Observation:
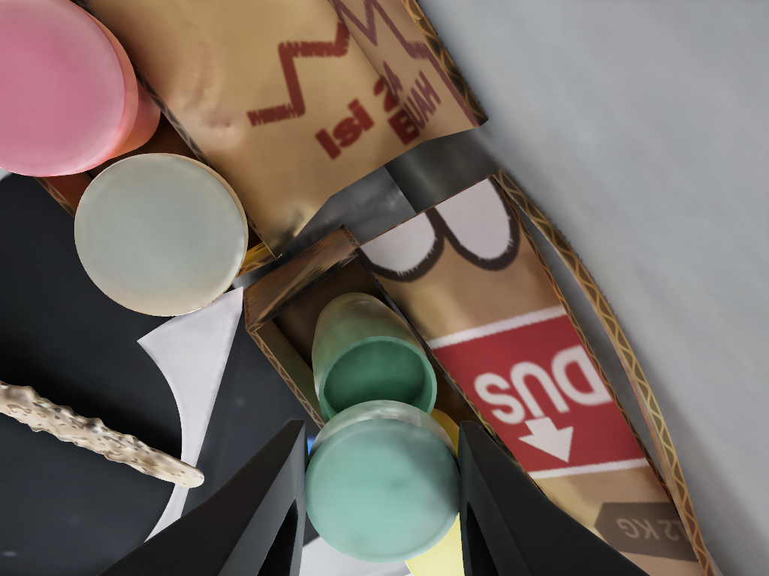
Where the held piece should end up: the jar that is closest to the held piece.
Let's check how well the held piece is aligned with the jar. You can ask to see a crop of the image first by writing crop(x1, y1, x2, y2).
crop(160, 156, 580, 576)
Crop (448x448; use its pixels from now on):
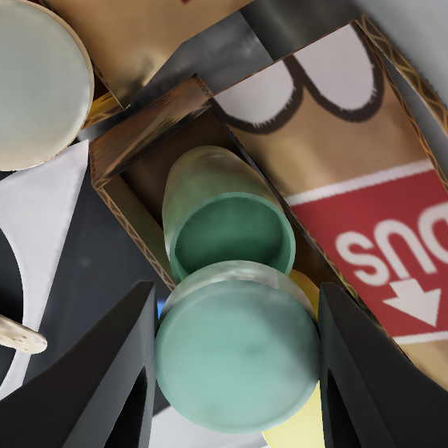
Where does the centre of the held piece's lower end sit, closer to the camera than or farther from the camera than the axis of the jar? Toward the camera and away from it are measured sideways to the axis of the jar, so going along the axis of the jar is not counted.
Farther
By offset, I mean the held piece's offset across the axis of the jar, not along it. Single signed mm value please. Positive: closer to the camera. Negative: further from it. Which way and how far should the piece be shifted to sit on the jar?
13
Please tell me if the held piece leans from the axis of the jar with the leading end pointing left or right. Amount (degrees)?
Right, 8°
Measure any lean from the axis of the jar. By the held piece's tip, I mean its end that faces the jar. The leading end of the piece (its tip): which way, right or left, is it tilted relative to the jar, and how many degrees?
Right, 8°
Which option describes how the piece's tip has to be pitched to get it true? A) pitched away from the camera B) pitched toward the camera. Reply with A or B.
B
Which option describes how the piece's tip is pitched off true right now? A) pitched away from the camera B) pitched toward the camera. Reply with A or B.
A
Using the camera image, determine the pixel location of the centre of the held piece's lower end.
(237, 335)
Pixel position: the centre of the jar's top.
(233, 252)
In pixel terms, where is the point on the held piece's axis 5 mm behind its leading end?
(237, 348)
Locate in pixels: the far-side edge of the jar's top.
(251, 307)
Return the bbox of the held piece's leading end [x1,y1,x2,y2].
[158, 260, 317, 407]
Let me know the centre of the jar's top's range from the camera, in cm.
12.6 cm
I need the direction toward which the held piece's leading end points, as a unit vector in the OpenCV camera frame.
[0.00, -0.19, 0.98]
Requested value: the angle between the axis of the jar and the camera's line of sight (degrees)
24°
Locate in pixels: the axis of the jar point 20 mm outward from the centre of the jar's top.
(251, 299)
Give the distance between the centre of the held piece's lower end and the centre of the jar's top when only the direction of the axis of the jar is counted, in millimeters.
7 mm
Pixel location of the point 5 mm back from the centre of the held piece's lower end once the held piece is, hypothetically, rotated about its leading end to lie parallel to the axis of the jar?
(242, 349)
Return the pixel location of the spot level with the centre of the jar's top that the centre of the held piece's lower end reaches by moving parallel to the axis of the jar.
(232, 316)
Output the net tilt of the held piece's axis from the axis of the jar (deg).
10°
